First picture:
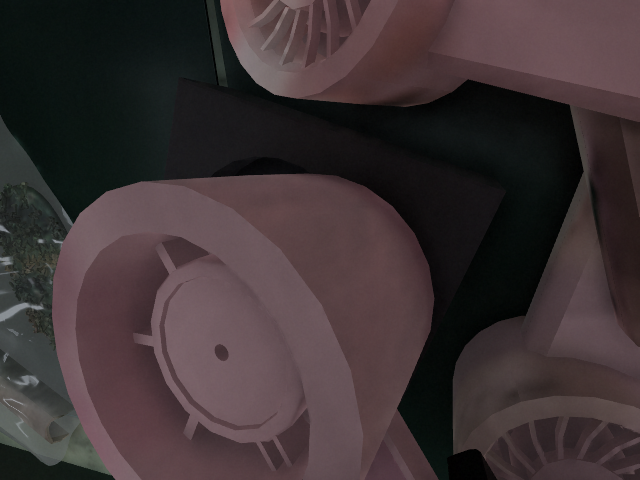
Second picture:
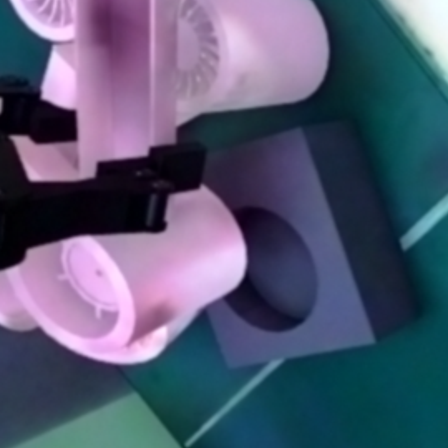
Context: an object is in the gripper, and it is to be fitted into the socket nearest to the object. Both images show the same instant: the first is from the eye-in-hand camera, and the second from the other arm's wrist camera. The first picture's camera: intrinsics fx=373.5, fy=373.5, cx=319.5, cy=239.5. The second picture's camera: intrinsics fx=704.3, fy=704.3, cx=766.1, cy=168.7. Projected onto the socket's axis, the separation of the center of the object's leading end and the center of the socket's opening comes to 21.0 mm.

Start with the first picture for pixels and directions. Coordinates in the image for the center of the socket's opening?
(265, 253)
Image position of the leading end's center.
(316, 289)
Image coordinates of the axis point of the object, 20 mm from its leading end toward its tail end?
(274, 317)
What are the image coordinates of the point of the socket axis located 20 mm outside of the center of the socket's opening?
(233, 272)
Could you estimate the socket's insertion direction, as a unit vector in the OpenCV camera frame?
[0.34, -0.25, 0.91]
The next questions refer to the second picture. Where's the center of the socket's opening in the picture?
(262, 270)
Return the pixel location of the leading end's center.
(188, 235)
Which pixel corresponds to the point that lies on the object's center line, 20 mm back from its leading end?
(142, 254)
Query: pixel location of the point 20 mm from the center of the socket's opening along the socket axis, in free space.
(222, 284)
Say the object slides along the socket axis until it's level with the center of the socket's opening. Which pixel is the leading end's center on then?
(233, 223)
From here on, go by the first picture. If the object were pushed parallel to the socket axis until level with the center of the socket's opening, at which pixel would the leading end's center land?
(340, 264)
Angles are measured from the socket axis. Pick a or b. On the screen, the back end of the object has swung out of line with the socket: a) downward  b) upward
b
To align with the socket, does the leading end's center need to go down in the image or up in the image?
Up
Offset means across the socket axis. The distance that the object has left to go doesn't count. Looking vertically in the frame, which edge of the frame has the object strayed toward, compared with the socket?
The bottom edge
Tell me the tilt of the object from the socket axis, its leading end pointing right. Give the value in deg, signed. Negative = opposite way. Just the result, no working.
7
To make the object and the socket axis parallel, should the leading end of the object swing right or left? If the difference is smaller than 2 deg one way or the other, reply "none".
Left
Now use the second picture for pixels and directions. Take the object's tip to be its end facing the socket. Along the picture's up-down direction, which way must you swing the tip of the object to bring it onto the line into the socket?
Downward
